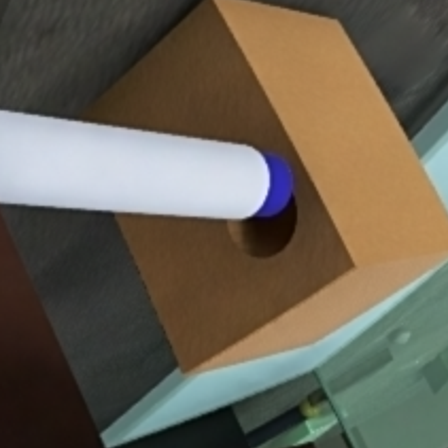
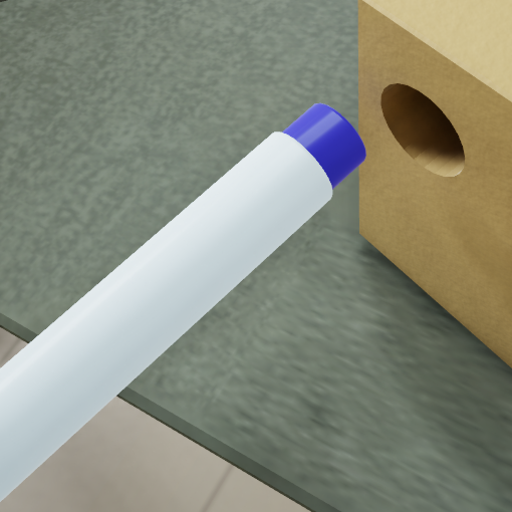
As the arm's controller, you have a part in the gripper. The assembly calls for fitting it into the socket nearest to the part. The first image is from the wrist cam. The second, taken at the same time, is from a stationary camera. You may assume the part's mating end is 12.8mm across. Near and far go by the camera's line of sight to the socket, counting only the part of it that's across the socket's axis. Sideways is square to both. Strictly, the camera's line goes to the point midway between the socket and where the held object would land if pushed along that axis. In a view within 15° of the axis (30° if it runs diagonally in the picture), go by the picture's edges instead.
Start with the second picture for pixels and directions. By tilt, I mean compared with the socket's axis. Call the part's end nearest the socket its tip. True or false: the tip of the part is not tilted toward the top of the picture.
False
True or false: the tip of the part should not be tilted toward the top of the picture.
True
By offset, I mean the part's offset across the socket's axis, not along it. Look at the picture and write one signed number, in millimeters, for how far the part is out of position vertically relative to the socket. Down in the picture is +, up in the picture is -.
-7.1 mm
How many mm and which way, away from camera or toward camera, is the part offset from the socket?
5.2 mm away from the camera.
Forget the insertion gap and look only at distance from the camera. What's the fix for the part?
Move it toward the camera.
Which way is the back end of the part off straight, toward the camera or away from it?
Away from the camera, by 5°.
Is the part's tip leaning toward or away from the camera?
It's leaning toward the camera.
